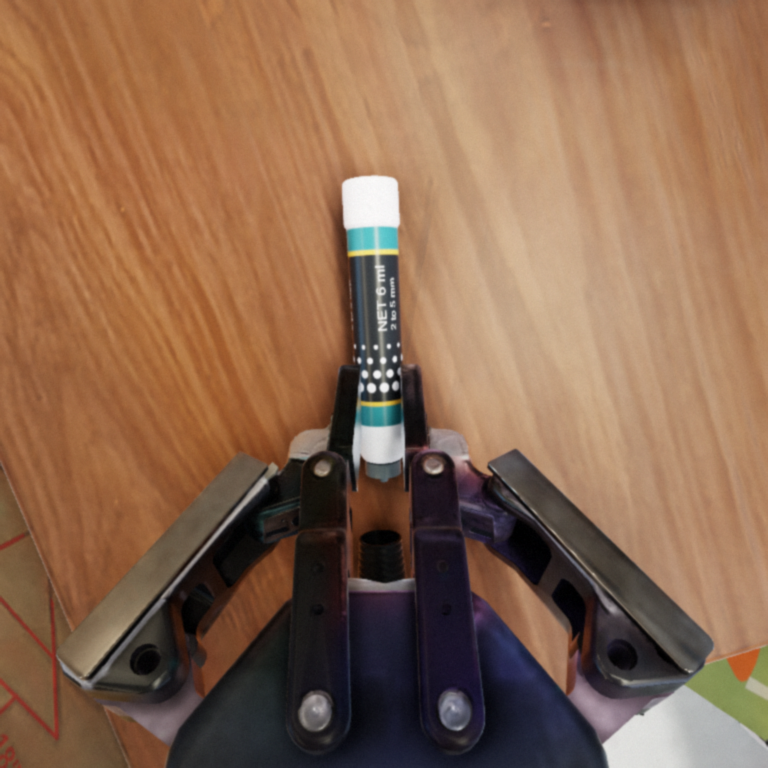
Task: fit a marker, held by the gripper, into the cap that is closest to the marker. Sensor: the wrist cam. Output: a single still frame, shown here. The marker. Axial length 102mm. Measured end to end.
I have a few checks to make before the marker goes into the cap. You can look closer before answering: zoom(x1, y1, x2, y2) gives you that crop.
zoom(260, 350, 490, 580)
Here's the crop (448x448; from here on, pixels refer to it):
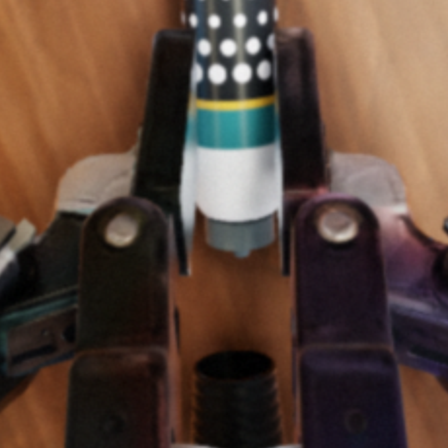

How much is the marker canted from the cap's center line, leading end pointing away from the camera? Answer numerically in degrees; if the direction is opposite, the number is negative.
5.6

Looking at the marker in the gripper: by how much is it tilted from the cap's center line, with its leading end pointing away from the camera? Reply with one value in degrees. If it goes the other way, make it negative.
5.6

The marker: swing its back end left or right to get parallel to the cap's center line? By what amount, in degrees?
0.2° left

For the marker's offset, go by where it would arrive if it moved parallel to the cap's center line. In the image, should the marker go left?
Yes

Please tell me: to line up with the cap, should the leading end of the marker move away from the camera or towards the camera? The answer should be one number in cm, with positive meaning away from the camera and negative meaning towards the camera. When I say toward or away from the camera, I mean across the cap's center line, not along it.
-0.08

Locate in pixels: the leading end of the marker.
(241, 257)

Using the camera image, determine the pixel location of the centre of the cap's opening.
(234, 364)

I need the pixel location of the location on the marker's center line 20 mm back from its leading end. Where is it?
(236, 152)

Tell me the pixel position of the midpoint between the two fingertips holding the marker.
(235, 66)

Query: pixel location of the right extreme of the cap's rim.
(272, 362)

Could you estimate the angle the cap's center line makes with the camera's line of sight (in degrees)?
68.2

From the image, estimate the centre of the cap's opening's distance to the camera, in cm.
19.4 cm

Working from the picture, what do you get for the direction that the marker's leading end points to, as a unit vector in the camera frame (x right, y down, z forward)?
[0.05, 0.98, 0.19]

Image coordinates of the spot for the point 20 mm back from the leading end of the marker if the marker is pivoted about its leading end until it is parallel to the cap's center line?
(235, 150)

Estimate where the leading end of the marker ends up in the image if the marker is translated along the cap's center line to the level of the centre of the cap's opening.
(247, 362)
